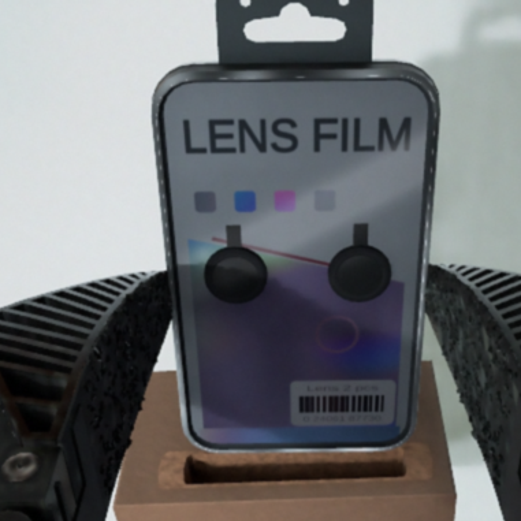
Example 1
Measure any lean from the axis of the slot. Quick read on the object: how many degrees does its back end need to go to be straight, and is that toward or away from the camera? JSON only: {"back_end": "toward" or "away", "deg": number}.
{"back_end": "toward", "deg": 8}
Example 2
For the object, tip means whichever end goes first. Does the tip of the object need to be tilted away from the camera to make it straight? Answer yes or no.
yes
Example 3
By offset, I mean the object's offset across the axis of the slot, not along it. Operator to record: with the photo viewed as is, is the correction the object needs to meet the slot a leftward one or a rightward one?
Leftward
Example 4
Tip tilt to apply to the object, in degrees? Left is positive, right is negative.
-3°
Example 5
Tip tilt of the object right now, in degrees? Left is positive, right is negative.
+3°
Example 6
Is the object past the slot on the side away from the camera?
No
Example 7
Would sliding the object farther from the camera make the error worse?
No
